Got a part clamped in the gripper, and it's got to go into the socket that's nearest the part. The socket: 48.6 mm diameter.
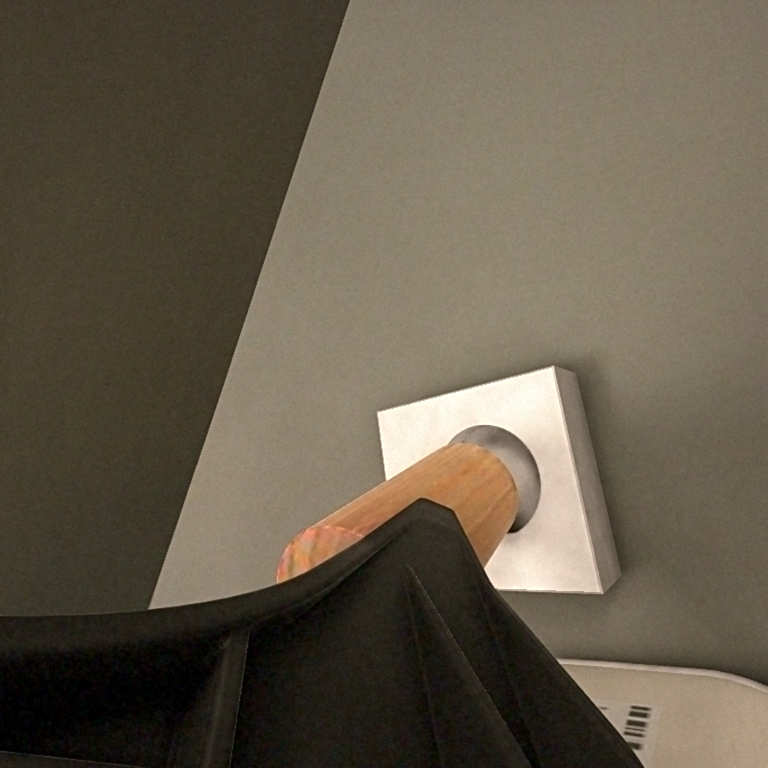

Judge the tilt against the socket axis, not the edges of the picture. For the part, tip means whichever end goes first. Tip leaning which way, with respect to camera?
Away from the camera.
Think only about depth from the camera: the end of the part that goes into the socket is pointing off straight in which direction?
Away from the camera
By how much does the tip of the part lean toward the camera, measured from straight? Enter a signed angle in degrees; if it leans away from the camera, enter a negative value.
-6°
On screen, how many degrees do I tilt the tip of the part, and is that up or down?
14°, down
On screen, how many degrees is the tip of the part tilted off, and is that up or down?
14°, up
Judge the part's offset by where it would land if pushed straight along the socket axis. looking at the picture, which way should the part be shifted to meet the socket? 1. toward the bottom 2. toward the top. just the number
2
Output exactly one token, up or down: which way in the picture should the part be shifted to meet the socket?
up
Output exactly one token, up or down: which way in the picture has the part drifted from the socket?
down
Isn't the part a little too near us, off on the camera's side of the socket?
No
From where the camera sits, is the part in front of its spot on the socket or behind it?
behind
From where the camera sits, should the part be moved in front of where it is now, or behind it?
in front
